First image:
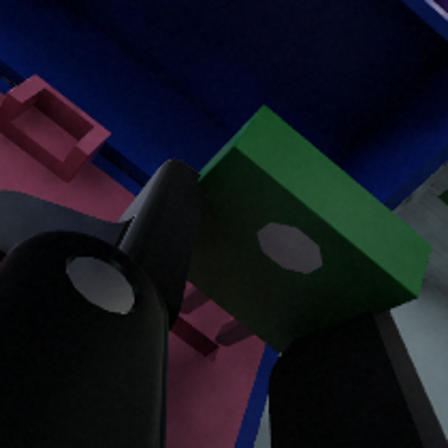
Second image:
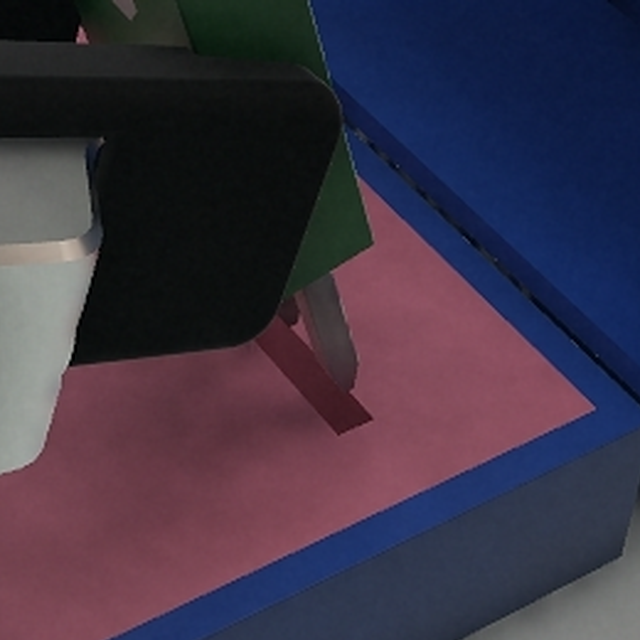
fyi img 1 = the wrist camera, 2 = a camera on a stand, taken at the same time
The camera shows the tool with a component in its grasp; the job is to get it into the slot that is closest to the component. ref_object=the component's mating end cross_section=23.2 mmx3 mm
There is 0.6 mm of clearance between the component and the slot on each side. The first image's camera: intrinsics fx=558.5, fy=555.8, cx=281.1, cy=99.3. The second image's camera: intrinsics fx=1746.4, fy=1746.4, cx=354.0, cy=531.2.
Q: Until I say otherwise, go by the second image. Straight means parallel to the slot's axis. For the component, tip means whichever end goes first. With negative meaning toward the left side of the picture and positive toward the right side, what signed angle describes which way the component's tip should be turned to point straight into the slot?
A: -14°
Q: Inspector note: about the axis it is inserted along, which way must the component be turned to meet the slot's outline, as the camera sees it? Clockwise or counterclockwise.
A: counterclockwise
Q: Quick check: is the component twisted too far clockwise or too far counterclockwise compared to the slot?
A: clockwise
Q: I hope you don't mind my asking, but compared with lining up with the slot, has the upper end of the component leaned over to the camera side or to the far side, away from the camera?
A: Camera side
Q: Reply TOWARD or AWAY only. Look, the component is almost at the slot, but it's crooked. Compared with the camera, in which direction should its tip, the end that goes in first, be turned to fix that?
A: TOWARD
